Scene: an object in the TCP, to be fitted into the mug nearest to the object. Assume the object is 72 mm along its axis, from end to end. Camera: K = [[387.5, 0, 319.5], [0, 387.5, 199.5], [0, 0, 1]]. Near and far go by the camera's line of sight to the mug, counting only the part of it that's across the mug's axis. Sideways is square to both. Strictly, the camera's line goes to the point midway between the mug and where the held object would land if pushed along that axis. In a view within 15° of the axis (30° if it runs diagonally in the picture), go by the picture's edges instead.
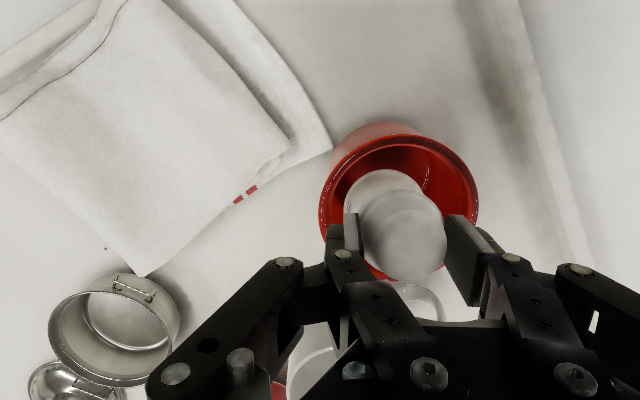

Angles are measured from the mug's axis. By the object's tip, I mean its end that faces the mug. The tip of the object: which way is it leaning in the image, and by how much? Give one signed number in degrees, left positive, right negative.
4°

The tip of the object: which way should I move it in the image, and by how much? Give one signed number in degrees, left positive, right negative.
-4°

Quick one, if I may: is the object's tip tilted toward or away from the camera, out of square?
Away

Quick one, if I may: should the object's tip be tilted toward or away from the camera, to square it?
Toward

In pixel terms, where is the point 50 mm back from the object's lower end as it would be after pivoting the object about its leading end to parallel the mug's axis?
(400, 254)

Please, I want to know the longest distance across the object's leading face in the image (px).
82 px

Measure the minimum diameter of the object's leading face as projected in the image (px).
79 px

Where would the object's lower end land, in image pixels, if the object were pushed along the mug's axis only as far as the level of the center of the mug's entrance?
(383, 206)

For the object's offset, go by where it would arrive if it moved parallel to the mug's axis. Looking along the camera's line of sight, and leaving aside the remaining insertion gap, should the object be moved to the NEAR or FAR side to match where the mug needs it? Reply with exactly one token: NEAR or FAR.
FAR

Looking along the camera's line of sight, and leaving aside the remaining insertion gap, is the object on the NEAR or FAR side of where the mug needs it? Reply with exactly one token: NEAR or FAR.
NEAR

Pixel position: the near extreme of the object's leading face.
(368, 172)

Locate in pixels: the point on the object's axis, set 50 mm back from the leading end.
(400, 233)

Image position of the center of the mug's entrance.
(397, 214)

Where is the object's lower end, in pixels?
(384, 209)

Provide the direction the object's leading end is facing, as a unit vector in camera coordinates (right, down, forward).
[0.02, -0.18, 0.98]
